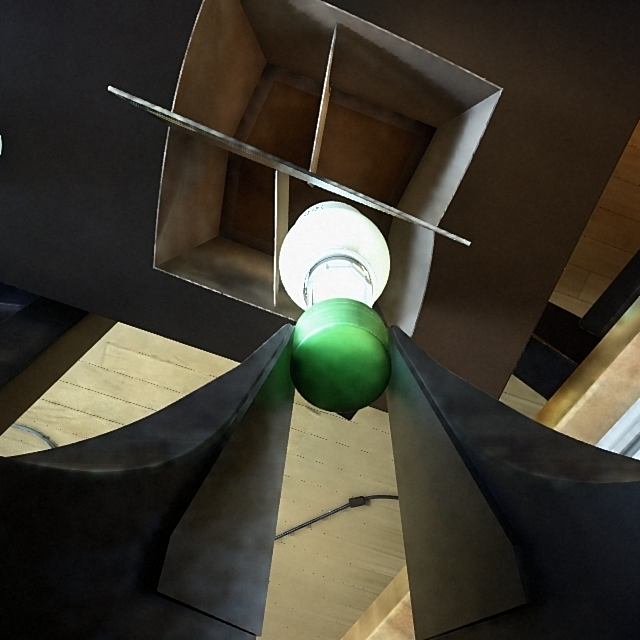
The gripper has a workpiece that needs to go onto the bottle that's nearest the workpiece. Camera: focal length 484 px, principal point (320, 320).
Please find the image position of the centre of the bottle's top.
(339, 300)
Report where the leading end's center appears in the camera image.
(340, 341)
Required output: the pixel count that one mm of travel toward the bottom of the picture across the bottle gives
3.3
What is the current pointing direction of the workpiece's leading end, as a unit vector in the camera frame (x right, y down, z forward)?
[0.02, -0.39, 0.92]
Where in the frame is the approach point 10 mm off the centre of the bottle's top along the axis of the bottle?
(340, 308)
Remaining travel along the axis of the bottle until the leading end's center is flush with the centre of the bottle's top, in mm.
Hard to tell when looking along the axis: about 4 to 19 mm. A look from the side would settle it.
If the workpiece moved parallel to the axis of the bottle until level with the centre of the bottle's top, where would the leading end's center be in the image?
(338, 326)
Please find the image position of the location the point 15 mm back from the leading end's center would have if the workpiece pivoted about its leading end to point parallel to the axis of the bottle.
(341, 360)
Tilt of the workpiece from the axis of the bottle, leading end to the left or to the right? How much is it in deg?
Right, 1°
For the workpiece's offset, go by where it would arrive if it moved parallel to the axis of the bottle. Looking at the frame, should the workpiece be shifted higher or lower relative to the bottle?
Higher
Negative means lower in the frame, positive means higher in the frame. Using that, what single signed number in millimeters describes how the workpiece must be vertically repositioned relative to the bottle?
+8 mm
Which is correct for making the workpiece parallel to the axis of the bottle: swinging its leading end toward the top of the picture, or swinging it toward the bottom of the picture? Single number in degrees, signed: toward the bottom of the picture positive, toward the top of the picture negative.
+7
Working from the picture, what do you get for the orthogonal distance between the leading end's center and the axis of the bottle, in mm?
8 mm
